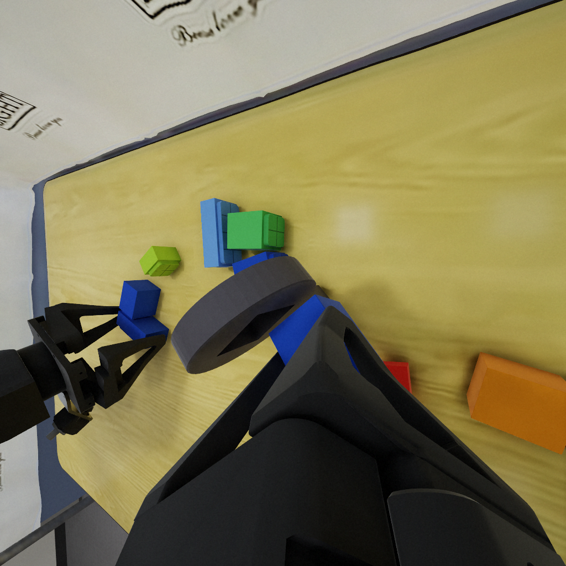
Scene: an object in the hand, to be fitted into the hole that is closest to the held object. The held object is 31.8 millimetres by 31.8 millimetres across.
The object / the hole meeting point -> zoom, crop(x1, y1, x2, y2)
crop(180, 150, 400, 370)
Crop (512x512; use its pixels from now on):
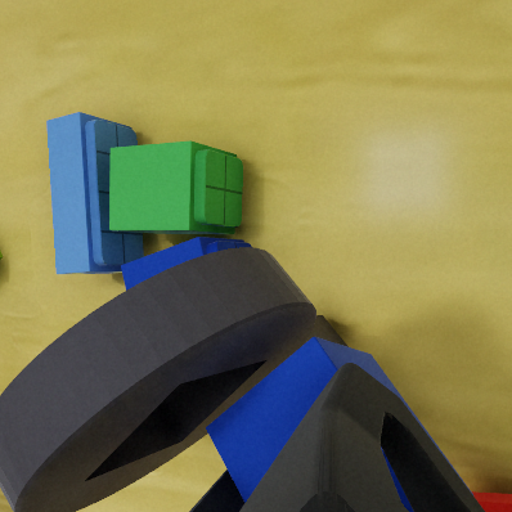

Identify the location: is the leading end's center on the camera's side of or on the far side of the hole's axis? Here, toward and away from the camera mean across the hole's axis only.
Camera's side

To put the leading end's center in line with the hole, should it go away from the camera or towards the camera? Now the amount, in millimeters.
Away, 5.0 mm

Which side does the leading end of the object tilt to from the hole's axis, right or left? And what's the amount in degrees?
Right, 6 deg

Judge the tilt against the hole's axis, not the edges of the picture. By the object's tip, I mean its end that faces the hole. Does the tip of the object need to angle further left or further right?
Further left

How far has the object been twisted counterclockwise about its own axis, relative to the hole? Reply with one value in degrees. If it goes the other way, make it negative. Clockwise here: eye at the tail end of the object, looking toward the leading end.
-7

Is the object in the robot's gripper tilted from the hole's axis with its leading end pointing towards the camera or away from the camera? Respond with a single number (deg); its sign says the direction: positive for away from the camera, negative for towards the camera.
10

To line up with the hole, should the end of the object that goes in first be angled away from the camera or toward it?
toward

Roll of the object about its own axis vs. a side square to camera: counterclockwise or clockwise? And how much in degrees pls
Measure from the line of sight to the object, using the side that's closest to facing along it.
Counterclockwise, 21 deg
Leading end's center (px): x=292, y=388
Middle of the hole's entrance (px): x=180, y=417
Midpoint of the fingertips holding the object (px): x=312, y=433
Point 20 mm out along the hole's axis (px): x=229, y=488
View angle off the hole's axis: 78 deg
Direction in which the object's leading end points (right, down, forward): [-0.47, -0.75, 0.46]
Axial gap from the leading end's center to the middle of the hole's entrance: 11.1 mm
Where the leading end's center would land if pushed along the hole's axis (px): x=263, y=350
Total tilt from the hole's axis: 11 deg
